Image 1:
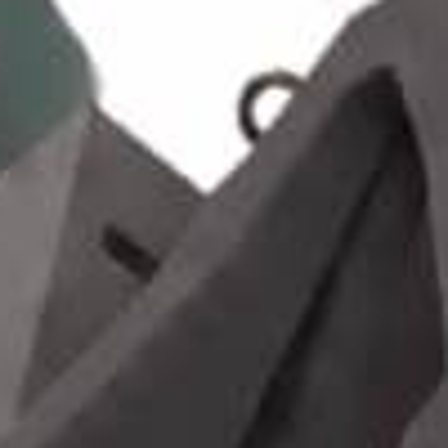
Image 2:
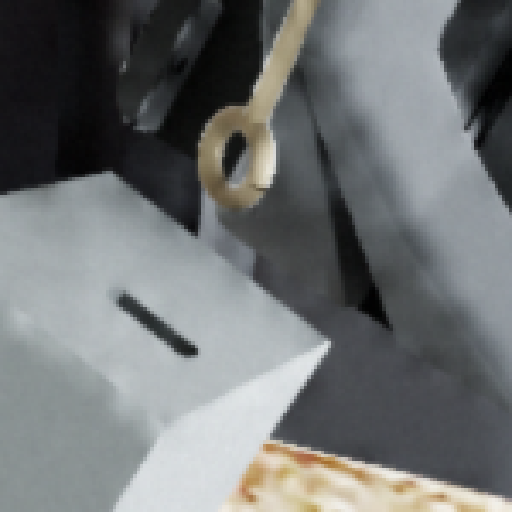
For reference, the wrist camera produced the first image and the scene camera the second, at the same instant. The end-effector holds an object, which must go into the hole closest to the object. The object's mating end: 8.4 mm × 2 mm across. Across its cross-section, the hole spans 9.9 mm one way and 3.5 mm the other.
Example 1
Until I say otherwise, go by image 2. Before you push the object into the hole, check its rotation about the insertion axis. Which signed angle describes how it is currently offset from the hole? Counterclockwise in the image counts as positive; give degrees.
-25°

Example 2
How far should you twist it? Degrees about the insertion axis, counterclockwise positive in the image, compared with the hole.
+25

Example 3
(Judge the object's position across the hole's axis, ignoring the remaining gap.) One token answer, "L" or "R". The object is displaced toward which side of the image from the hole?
L

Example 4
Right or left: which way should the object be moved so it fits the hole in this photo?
right

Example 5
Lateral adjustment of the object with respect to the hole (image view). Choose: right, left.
Right

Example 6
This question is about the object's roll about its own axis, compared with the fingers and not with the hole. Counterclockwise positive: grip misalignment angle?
-23°

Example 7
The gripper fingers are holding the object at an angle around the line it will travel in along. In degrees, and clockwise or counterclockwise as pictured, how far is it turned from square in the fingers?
23 degrees, clockwise

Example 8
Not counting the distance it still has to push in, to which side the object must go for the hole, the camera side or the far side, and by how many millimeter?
To the far side, 4.4 mm.

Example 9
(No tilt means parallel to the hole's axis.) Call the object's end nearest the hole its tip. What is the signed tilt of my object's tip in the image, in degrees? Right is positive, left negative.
6°

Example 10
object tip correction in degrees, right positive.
-6

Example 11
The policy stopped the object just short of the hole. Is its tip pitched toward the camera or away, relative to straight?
Its tip is pitched away from the camera.

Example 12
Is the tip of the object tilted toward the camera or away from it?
away

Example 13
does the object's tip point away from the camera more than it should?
yes
